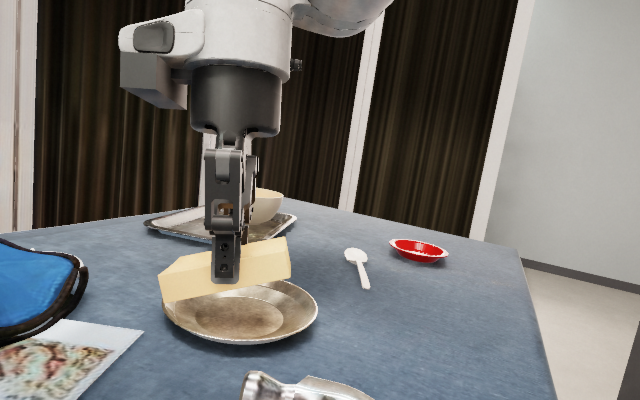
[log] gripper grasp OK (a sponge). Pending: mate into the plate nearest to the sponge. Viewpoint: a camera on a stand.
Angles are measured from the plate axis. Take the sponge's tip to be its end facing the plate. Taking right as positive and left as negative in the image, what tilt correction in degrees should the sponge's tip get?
-17°
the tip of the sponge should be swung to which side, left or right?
left
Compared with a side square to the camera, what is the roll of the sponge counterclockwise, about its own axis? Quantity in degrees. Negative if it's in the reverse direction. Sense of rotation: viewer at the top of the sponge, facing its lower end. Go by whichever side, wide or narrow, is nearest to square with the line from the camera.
-9
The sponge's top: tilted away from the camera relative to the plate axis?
yes
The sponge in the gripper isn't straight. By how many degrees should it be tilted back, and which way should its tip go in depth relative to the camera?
7°, tip away from the camera
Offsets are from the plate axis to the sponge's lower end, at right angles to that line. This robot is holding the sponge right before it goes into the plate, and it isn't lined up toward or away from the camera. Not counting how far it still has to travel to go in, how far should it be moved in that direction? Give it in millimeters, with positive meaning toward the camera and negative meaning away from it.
-6 mm
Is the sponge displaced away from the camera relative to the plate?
No
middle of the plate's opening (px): (243, 300)
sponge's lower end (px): (233, 279)
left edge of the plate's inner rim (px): (166, 295)
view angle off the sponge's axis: 76 deg
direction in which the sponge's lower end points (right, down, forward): [0.18, 0.98, 0.08]
